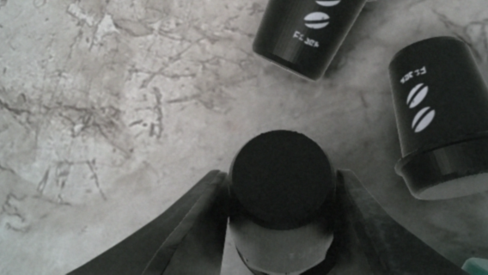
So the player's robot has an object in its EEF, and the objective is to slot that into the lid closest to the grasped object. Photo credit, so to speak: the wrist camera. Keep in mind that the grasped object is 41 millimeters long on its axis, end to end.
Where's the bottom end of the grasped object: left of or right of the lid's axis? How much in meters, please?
0.0006 m left

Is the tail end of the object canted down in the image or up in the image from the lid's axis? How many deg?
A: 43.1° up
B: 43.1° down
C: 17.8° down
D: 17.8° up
D

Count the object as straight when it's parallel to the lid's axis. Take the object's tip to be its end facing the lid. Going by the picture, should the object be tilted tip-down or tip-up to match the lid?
tip-up

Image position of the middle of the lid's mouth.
(288, 226)

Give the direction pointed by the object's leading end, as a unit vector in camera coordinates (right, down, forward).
[0.03, 0.53, 0.85]

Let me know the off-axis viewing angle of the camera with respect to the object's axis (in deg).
17.2

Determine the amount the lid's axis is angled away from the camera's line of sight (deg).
9.6

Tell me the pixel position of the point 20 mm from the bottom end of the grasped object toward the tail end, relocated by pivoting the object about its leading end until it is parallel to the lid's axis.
(269, 227)

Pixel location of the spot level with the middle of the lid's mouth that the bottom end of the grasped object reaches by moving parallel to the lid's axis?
(286, 226)
